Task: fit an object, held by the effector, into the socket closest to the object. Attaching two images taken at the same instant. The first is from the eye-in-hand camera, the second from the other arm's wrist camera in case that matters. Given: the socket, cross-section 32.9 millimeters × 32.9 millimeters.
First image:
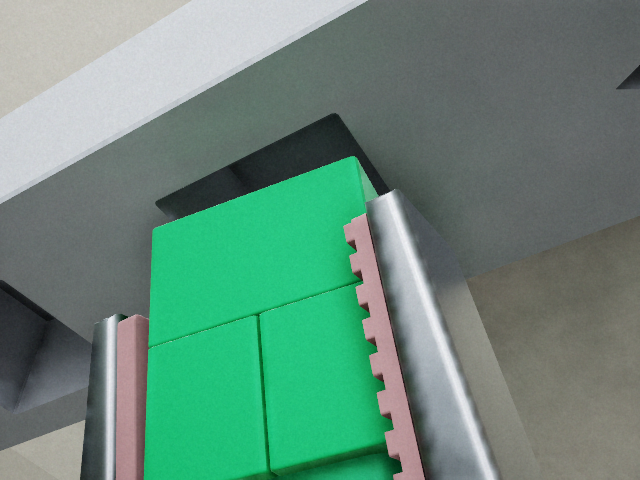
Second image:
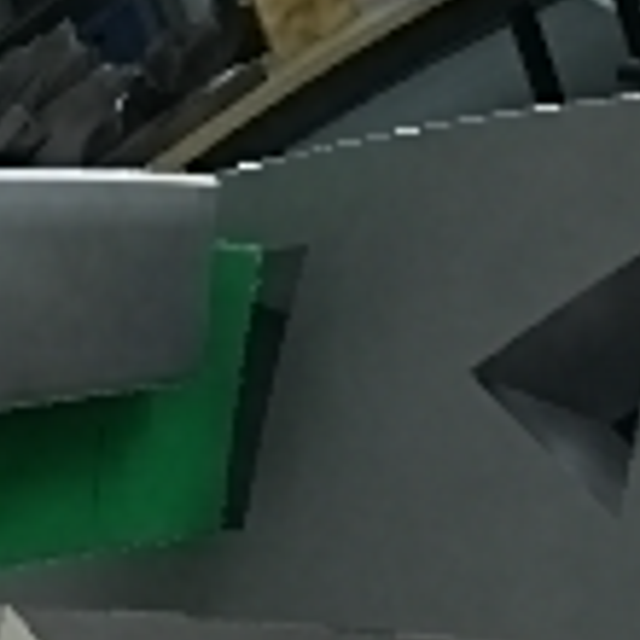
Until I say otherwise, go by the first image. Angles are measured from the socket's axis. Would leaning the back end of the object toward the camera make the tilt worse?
No
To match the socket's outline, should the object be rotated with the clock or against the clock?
against
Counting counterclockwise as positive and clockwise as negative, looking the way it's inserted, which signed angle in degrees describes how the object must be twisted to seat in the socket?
7°
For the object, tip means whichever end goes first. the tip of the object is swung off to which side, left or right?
left
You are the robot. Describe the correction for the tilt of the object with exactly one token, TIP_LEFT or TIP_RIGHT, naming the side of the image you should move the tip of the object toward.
TIP_RIGHT
